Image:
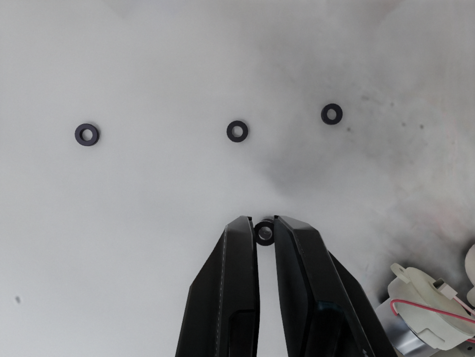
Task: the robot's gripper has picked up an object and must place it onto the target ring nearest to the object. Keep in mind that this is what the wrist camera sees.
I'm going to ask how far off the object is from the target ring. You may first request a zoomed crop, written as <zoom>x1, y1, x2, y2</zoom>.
<zoom>210, 160, 310, 260</zoom>
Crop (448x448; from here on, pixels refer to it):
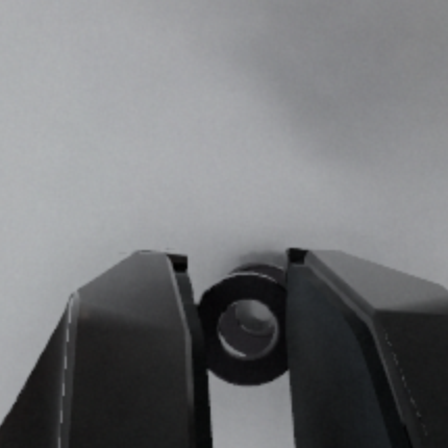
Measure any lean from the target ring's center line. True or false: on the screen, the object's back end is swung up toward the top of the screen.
True
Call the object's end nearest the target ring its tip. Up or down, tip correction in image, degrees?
Up 7.0°
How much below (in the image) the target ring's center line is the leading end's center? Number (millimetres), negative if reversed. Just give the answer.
-3.3
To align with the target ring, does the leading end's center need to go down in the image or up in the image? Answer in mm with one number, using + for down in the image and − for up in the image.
3.3
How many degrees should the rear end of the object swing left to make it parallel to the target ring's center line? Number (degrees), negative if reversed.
-4.9
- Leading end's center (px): [246, 326]
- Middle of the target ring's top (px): [261, 311]
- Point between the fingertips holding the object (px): [246, 275]
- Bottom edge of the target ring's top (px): [261, 358]
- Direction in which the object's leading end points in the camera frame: [0.01, 0.05, 1.00]
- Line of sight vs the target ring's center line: 17.9°
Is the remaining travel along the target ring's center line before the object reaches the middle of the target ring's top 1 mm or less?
No
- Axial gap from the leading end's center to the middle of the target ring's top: 17.6 mm
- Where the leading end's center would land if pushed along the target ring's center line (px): [216, 280]
